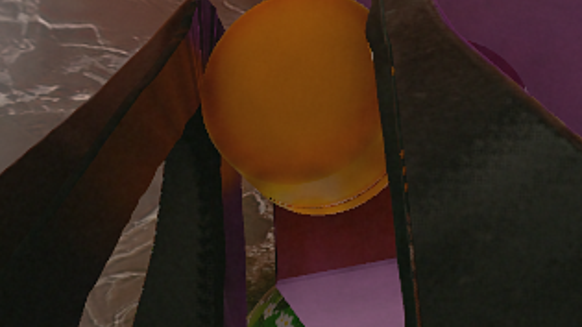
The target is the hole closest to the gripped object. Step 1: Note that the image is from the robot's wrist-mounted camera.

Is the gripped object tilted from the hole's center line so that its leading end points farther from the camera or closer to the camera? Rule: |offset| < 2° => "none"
farther

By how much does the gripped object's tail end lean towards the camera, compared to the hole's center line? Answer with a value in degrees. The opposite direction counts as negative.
10

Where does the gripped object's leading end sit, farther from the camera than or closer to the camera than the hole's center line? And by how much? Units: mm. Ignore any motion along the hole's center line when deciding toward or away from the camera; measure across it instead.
1.5 mm closer

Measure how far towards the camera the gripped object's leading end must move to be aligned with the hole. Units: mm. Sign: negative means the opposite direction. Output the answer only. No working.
-1.5

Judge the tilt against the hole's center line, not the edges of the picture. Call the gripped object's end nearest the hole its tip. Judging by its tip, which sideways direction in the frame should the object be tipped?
Left

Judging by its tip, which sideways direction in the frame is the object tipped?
Right

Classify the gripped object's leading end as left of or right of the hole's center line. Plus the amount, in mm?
18.6 mm left

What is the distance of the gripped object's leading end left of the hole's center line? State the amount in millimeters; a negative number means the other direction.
18.6

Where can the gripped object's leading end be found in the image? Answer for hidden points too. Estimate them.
(323, 117)

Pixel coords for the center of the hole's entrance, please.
(436, 108)

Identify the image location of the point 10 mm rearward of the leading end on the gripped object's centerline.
(307, 93)

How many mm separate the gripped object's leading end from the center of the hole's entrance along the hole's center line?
9.3 mm

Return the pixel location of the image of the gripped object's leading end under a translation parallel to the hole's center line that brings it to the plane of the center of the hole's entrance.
(335, 146)
